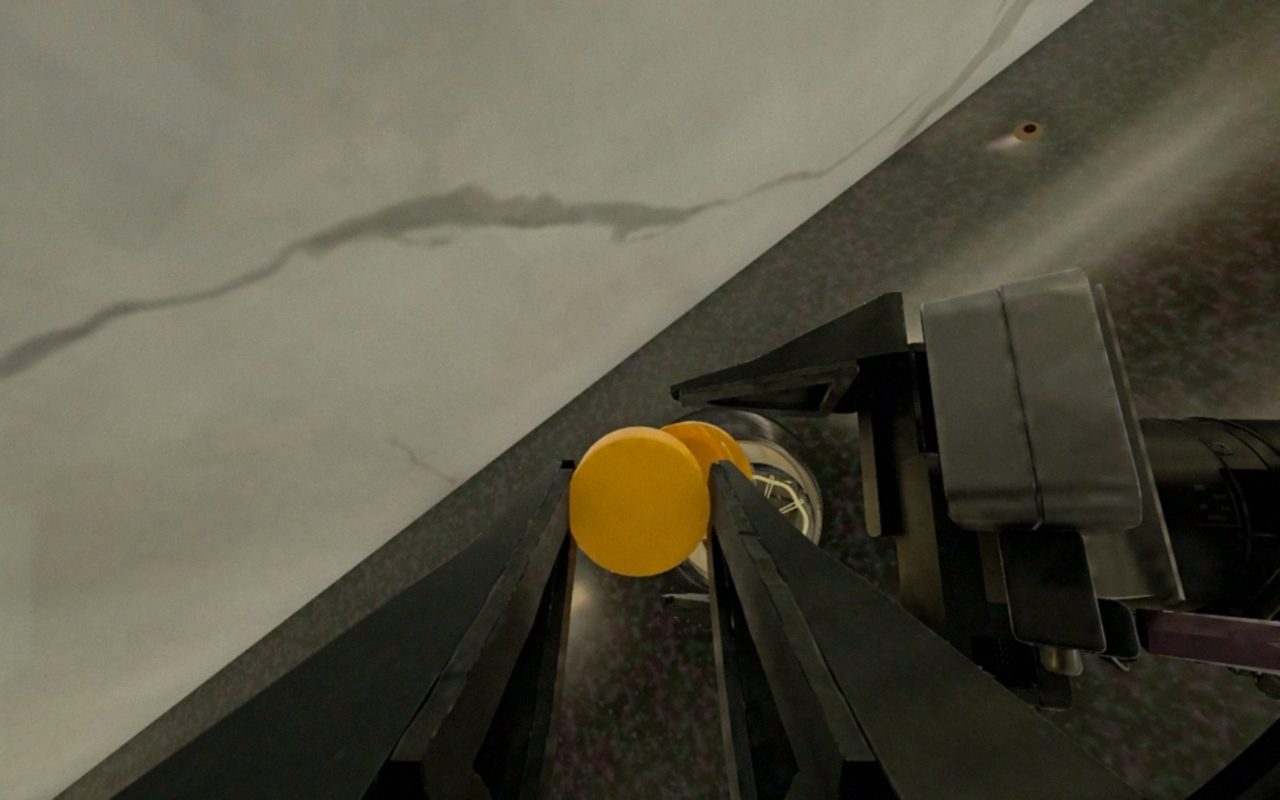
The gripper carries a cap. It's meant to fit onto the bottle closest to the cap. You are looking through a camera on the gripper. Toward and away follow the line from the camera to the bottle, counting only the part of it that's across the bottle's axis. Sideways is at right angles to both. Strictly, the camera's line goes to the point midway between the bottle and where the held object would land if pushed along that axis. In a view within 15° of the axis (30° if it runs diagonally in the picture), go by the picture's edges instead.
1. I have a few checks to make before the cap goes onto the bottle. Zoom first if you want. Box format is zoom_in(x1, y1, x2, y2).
zoom_in(510, 300, 800, 590)
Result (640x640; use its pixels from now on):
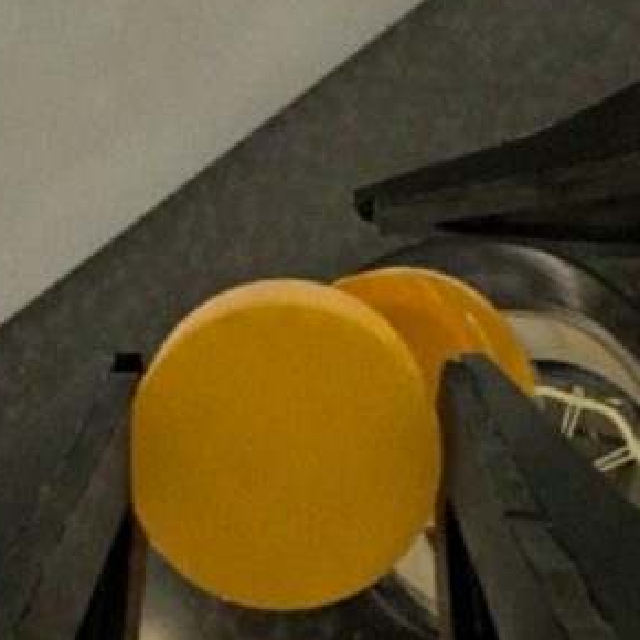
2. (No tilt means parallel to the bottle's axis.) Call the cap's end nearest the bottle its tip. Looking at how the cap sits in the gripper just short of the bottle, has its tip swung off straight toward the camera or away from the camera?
Its tip has swung 25° away from the camera.
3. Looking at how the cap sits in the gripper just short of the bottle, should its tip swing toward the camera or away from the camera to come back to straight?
Its tip should swing 25° toward the camera.
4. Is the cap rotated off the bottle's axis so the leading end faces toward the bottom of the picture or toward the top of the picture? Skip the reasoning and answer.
up
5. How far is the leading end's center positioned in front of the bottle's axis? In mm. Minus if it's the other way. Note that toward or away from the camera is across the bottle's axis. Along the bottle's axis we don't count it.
-3.1
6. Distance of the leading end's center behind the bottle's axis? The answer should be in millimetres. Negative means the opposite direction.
3.1
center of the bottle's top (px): [375, 377]
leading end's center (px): [284, 421]
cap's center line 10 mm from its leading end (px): [282, 451]
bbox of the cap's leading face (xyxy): [141, 279, 428, 561]
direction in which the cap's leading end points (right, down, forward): [0.01, -0.07, 1.00]
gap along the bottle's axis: 12.3 mm
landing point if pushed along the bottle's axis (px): [317, 434]
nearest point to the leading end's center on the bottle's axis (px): [348, 359]
